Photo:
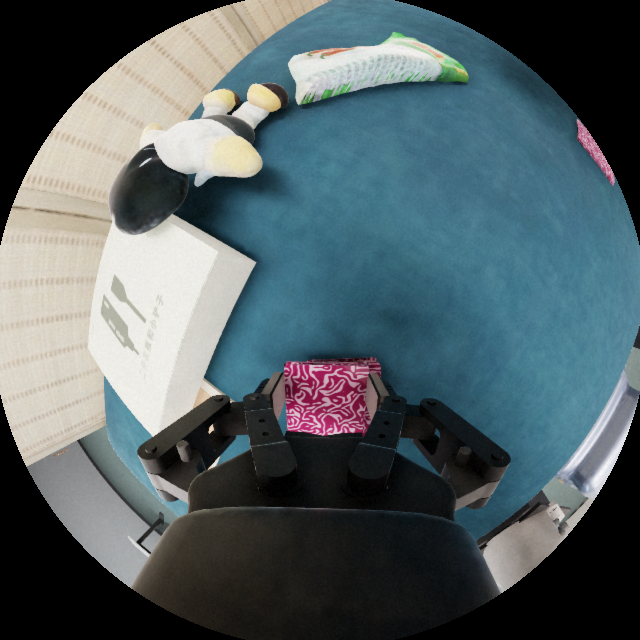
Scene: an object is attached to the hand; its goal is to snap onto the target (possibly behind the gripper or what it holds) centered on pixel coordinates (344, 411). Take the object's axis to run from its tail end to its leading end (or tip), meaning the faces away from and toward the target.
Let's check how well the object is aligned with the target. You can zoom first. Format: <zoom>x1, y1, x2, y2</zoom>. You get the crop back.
<zoom>220, 280, 420, 480</zoom>
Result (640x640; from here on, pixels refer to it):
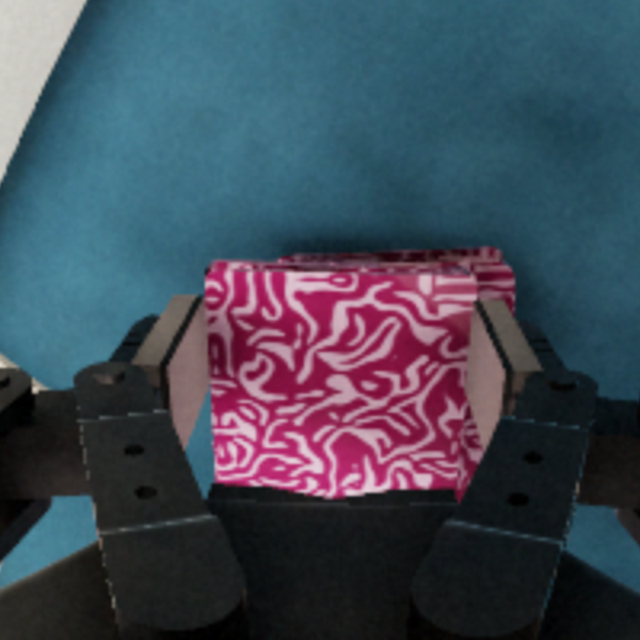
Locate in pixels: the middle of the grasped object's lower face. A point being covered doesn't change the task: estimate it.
(334, 431)
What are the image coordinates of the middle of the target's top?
(399, 421)
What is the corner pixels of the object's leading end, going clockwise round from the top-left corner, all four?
(205, 256), (473, 263), (437, 559), (222, 552)
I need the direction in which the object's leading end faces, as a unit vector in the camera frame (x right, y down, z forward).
[0.04, -0.20, 0.98]
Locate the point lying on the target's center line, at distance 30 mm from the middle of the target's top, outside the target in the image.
(384, 488)
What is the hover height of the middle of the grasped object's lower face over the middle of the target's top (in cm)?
1.86 cm
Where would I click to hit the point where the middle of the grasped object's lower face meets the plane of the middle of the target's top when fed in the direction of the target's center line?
(347, 394)
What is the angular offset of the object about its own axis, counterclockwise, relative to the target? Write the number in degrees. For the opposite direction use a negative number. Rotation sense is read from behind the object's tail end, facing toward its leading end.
-5
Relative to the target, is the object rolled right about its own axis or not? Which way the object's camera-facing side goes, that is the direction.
Yes
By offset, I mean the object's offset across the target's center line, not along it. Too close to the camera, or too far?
Too close.
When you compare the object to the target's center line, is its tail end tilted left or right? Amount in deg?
Right, 10°
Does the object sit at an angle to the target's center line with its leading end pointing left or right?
Left
